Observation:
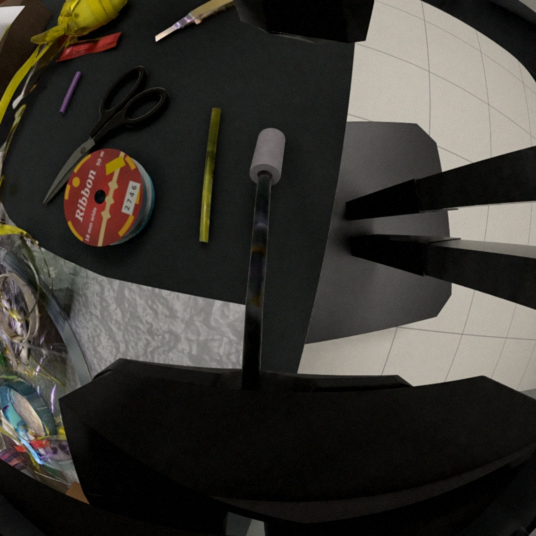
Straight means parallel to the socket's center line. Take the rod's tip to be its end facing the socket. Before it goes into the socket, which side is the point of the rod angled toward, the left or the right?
It's angled toward the left.

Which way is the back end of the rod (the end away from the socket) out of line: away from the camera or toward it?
Away from the camera
